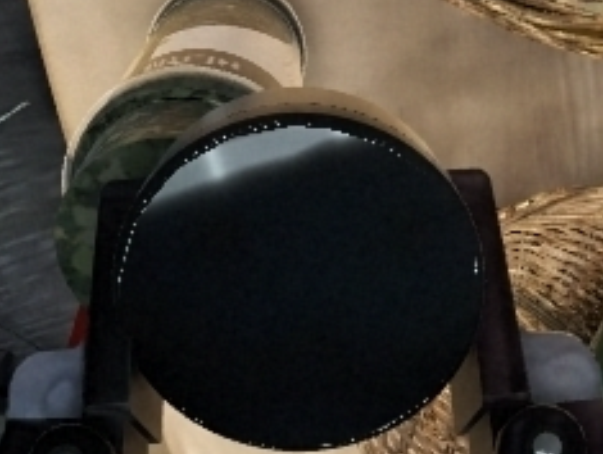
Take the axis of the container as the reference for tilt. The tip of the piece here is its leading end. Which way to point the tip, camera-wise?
Toward the camera.

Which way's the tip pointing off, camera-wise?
Away from the camera.

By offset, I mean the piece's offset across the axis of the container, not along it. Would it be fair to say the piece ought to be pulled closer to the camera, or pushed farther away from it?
pushed

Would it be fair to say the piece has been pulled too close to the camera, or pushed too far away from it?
pulled

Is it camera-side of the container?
Yes.

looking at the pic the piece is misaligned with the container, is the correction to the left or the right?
to the left

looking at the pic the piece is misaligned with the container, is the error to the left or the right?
to the right

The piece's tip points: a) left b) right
b

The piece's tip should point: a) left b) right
a

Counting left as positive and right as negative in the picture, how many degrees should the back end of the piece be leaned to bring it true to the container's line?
-2.5°
